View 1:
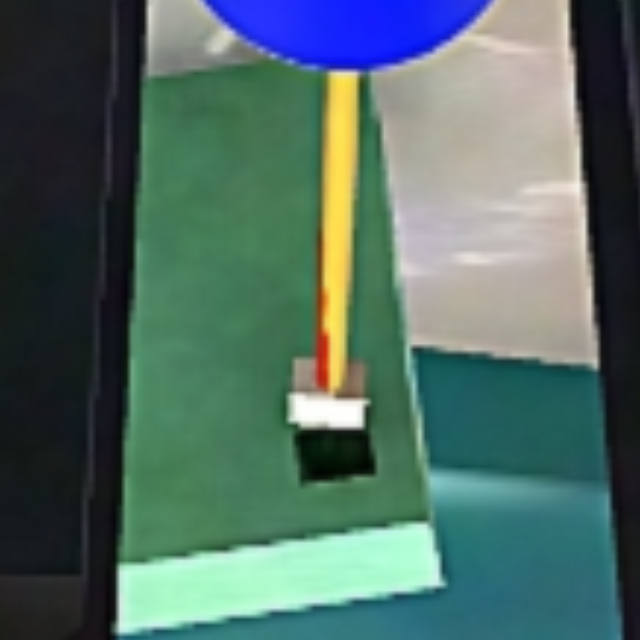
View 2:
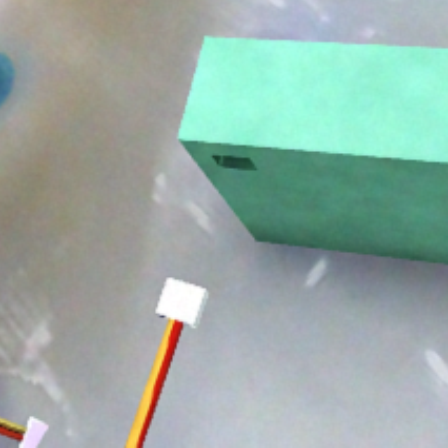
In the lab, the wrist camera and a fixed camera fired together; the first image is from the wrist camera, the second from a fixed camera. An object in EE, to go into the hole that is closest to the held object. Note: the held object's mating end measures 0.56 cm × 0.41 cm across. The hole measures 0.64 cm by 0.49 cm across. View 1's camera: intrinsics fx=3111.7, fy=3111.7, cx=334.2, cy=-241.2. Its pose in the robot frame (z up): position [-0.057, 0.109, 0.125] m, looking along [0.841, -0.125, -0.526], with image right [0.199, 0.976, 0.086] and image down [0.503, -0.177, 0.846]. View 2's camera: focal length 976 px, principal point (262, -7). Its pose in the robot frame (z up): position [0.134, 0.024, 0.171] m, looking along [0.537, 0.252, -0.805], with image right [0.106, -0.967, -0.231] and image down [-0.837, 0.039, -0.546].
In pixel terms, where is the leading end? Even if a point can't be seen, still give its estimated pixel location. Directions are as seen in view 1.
(328, 404)
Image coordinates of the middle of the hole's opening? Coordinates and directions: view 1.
(334, 451)
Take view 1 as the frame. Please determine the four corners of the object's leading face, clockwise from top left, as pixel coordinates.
(293, 380), (365, 384), (363, 427), (291, 424)
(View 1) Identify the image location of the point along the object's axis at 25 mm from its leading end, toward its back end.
(332, 288)
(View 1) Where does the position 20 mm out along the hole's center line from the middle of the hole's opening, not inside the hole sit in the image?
(309, 367)
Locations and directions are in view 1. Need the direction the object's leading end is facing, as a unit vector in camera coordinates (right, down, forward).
[-0.01, 0.51, 0.86]
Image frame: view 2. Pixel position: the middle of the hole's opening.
(234, 162)
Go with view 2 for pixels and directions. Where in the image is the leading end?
(189, 284)
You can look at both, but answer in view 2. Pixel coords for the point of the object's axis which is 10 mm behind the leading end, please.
(163, 355)
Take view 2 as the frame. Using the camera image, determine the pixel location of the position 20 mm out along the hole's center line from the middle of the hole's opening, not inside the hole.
(204, 292)
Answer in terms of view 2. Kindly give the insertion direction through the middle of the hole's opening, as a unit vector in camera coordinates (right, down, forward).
[0.20, -0.84, 0.51]
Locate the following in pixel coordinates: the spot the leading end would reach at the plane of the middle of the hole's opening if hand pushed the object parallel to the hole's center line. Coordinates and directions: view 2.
(221, 153)
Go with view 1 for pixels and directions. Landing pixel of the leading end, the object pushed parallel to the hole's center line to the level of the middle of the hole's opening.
(352, 486)
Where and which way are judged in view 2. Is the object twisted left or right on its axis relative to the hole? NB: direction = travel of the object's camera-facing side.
right
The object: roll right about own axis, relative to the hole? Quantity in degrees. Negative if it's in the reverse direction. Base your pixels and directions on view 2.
10
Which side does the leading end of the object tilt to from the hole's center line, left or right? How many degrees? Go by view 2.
right, 6°
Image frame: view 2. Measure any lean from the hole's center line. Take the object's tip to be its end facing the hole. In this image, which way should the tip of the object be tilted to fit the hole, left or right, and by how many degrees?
Left, 6 degrees
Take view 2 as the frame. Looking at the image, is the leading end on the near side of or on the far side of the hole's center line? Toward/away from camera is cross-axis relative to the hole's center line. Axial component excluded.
near side
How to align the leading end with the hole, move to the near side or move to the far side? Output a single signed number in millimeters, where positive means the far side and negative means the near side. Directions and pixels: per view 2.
2.5
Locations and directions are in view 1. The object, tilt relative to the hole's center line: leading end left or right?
left
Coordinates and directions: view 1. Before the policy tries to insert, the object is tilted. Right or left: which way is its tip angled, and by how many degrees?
Left, 6 degrees
